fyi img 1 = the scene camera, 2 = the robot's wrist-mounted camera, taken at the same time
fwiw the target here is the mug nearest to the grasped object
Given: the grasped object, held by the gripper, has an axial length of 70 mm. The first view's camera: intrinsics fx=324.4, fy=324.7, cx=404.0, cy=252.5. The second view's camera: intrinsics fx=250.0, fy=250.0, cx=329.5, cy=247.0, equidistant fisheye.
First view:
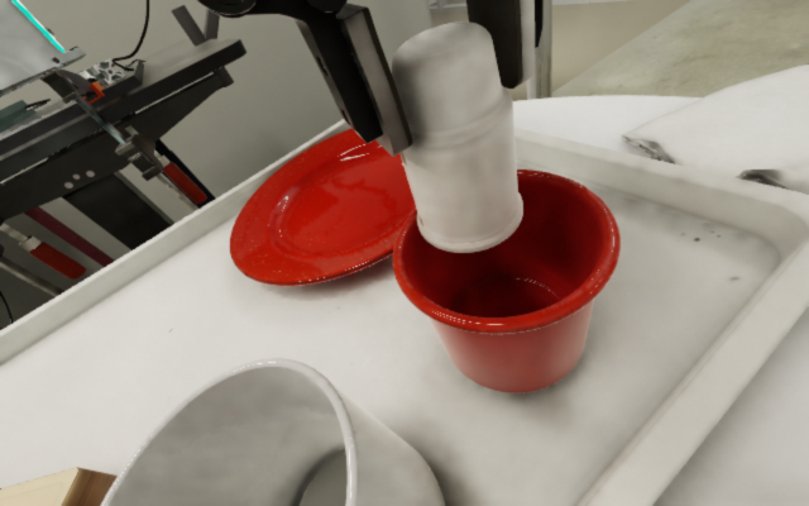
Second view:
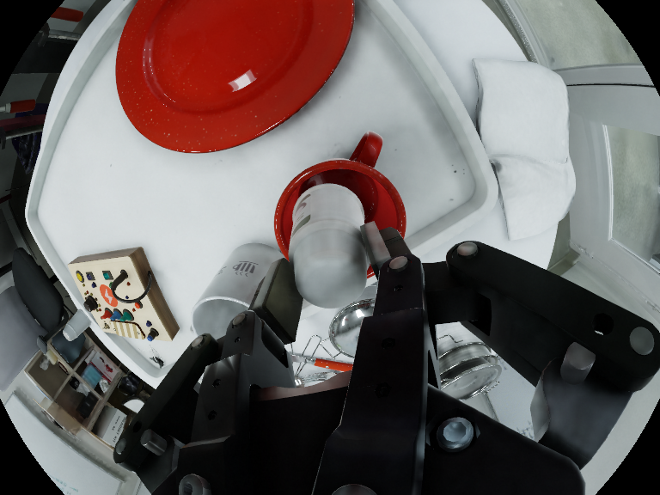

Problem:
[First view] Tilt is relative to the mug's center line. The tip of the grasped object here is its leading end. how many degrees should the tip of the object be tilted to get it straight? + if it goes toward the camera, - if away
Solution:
+4°
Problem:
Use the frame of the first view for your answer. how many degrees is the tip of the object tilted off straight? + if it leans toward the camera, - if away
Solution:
-4°
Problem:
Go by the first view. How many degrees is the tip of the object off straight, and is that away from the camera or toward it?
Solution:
4°, away from the camera
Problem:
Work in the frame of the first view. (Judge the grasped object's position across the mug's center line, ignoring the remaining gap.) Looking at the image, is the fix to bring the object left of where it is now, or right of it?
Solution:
The fix is to bring it right.
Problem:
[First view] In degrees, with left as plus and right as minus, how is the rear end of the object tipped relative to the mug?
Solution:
-2°
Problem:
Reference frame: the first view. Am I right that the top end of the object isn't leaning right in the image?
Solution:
No
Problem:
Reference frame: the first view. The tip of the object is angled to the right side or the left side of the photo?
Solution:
It is angled to the left side.
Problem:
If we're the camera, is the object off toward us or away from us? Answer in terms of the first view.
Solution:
away from us
